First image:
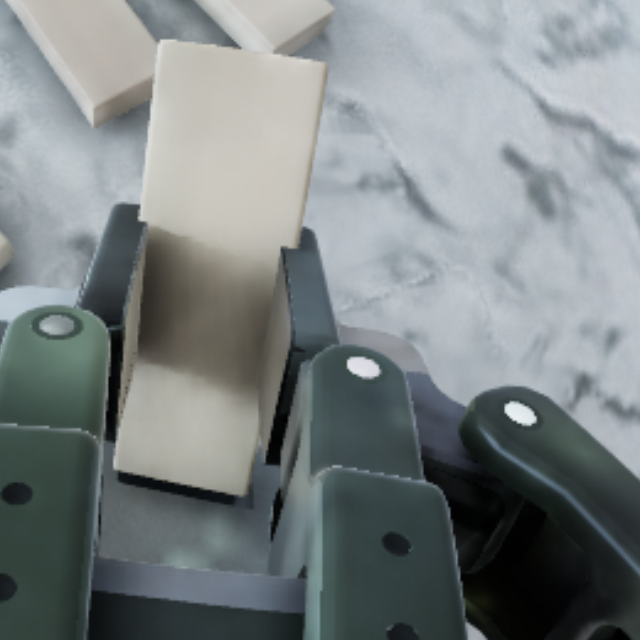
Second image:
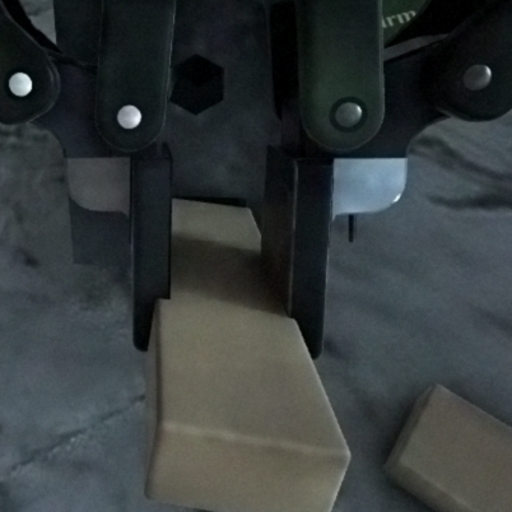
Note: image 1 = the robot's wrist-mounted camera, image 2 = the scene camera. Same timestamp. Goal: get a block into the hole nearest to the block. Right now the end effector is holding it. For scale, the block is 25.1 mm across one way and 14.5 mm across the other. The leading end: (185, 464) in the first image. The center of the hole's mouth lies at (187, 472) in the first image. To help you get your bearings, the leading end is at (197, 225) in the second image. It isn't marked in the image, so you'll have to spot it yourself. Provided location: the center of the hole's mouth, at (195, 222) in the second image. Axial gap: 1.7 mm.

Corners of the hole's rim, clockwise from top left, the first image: (123, 436), (249, 462), (254, 510), (116, 482)
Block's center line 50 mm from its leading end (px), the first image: (225, 205)
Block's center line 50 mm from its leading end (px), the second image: (220, 352)
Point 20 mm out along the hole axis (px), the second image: (192, 259)
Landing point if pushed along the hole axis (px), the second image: (197, 222)
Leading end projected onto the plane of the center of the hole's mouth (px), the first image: (183, 471)
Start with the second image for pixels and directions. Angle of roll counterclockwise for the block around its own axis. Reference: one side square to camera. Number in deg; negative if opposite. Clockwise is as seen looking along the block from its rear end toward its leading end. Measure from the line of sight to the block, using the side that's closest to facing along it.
-18.6
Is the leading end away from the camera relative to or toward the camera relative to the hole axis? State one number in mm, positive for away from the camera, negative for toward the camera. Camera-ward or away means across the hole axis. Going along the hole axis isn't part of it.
-0.1
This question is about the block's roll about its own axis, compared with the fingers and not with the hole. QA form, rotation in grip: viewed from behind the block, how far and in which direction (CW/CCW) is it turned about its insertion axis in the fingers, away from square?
7.9° CW
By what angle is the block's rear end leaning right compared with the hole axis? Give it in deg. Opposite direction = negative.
6.4
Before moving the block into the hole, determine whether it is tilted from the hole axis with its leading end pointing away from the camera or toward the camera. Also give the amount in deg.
Toward, 0.8°
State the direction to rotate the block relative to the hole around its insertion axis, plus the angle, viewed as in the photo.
counterclockwise, 9.2°
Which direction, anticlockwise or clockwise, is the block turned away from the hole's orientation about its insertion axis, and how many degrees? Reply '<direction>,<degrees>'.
clockwise,9.2
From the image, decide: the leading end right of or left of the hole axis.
Right
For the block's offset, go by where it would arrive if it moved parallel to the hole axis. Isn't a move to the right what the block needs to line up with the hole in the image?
No
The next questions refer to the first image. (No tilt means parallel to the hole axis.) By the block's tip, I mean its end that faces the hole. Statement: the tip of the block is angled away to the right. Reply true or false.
true
